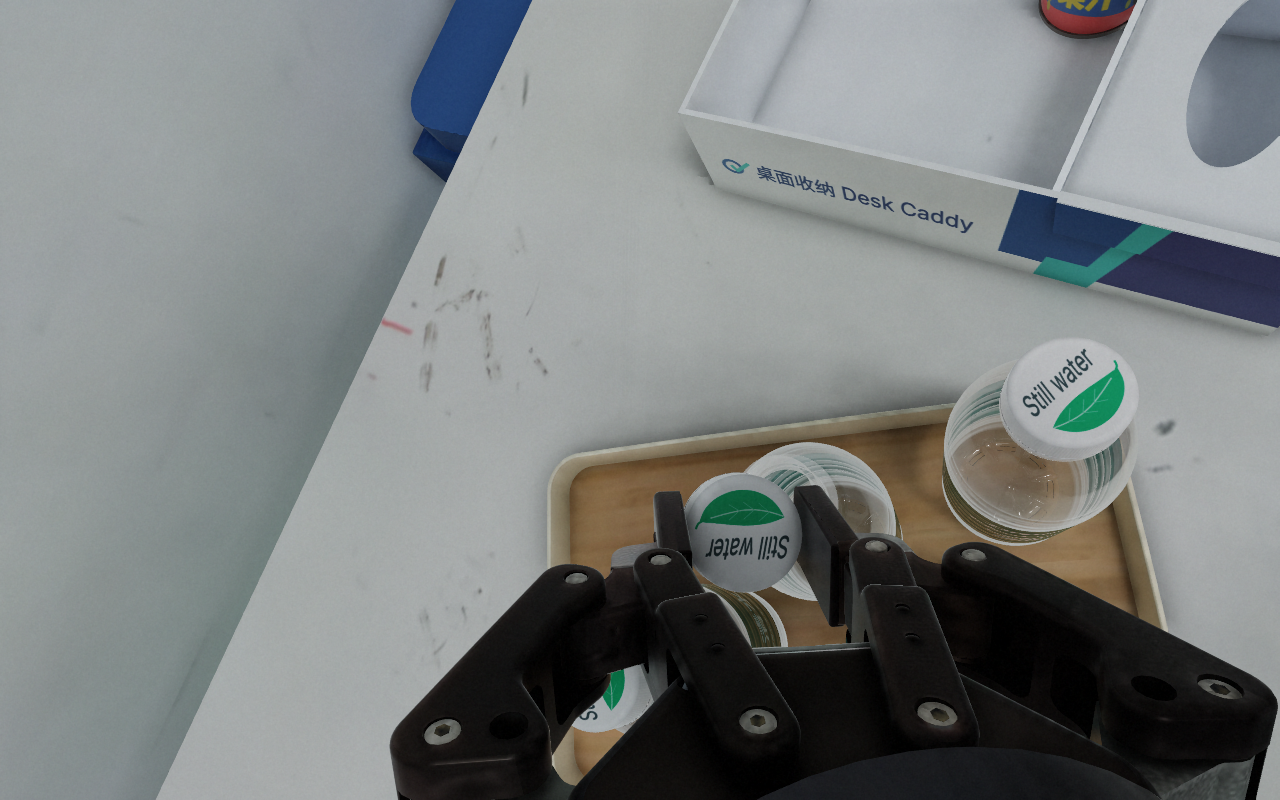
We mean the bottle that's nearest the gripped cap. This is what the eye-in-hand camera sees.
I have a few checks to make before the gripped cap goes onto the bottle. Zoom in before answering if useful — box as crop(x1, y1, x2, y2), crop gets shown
crop(620, 440, 860, 680)
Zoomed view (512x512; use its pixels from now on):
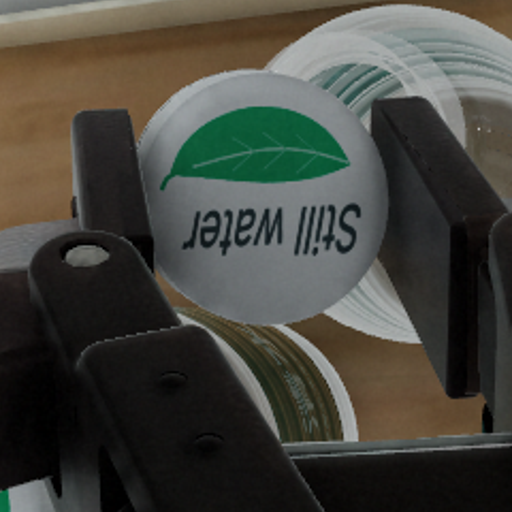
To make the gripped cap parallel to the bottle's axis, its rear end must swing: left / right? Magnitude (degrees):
Left, 21°
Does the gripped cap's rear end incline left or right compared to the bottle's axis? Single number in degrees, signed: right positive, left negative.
21
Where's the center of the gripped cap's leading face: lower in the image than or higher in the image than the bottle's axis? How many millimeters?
Lower, 10.5 mm
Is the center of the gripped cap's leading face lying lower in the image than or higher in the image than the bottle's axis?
Lower
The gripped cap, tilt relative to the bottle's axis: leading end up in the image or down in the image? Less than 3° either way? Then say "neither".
Up
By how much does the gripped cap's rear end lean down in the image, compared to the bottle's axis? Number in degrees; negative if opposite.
8
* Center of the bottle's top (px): (333, 120)
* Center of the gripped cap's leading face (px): (248, 191)
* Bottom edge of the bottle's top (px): (338, 212)
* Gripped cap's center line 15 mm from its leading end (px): (264, 198)
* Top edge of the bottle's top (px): (329, 30)
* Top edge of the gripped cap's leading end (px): (246, 69)
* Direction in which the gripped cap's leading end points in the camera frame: [0.00, 0.12, 0.99]
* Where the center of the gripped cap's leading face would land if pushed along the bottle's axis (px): (267, 197)
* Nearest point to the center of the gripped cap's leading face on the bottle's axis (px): (318, 109)
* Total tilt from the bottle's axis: 23°
